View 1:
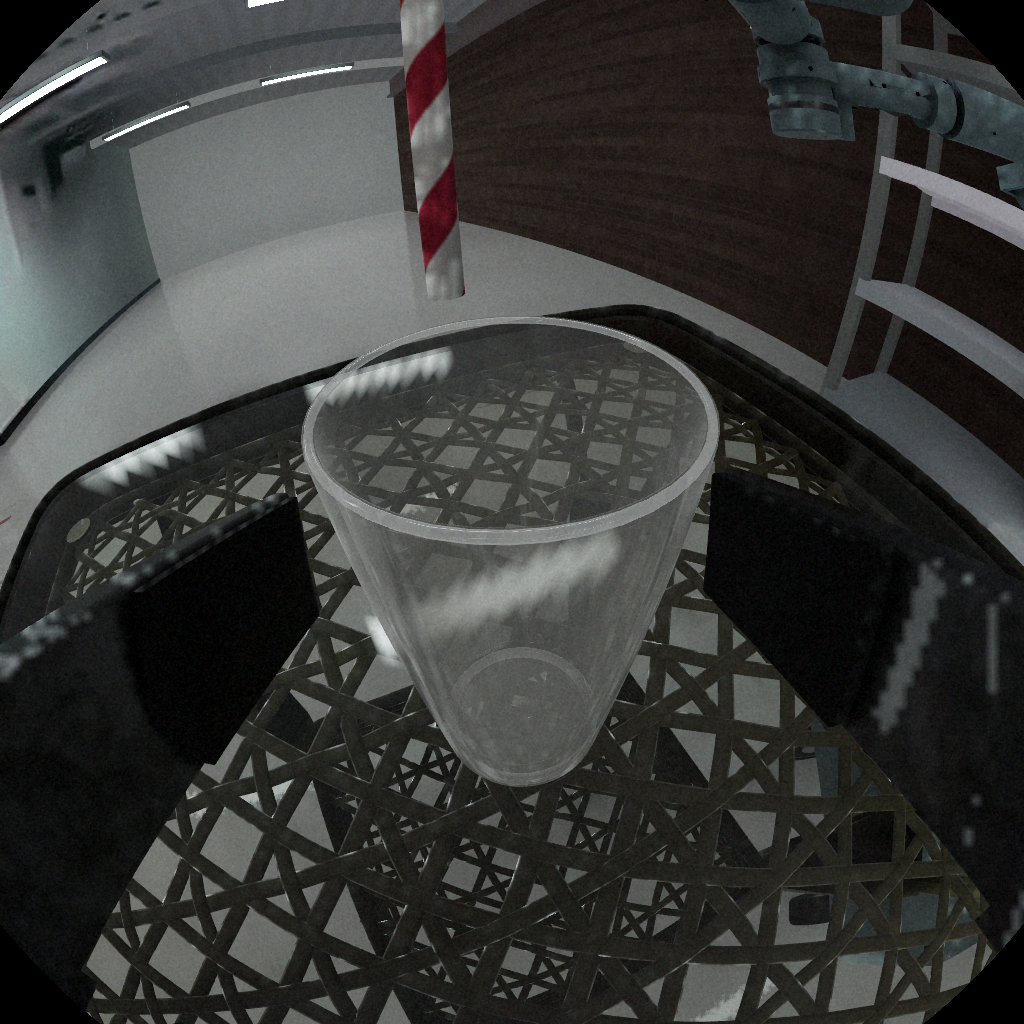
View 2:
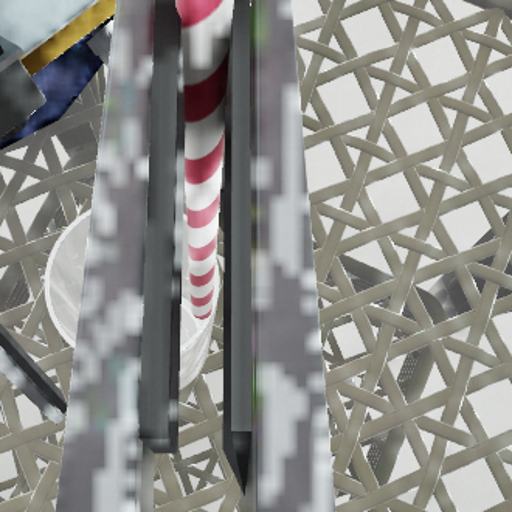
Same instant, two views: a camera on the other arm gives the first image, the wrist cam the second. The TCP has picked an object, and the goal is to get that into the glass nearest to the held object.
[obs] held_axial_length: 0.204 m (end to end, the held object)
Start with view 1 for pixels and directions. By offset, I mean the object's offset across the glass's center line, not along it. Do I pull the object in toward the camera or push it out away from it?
Pull it in toward the camera, 24.1 mm.
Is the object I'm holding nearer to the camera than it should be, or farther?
It's farther than it should be.
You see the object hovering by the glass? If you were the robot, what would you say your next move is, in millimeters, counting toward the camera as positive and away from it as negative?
+24.1 mm
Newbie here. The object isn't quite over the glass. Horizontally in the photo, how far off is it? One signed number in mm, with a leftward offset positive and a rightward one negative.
+8.5 mm
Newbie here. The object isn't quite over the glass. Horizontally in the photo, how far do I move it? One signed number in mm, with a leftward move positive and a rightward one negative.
-8.5 mm
